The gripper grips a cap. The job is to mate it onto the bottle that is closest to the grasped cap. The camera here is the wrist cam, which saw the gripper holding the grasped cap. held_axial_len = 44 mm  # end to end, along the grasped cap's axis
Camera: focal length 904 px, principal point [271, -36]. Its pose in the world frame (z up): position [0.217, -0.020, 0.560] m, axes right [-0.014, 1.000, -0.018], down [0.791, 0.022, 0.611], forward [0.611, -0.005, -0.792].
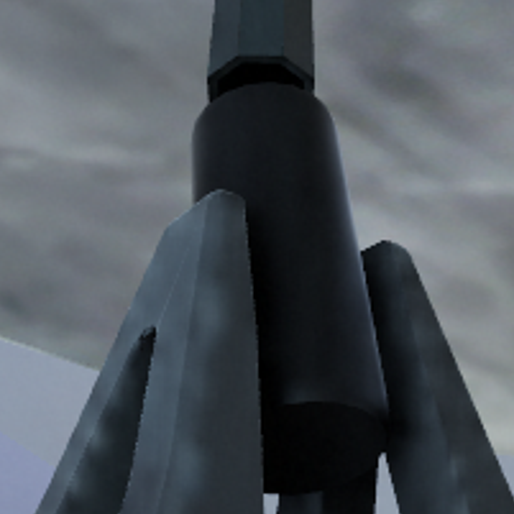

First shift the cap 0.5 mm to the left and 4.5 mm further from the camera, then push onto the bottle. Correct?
Not yet. That move goes the wrong way. Tilt the cap's back end 6 degrees to the left and 4 degrees further from the camera, pivoting on its leading end. Move the cap 0.5 mm to the left and 4.5 mm nearer to the camera. Then guide it straight on.
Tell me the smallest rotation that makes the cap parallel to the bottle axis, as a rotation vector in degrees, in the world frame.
[6, 4, 0]
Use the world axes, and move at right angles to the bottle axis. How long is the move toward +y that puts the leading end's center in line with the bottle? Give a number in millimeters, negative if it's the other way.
-0.5
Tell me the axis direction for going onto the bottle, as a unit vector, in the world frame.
[0.00, 0.00, -1.00]
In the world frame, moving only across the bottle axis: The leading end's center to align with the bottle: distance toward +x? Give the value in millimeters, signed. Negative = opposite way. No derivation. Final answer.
-4.5
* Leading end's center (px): [263, 137]
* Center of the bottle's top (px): [261, 94]
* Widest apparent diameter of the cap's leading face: 146 px
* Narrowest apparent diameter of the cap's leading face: 106 px
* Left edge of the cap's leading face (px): [189, 141]
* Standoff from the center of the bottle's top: 4.0 mm
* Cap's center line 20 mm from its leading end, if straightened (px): [259, 262]
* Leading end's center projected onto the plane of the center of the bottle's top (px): [264, 116]
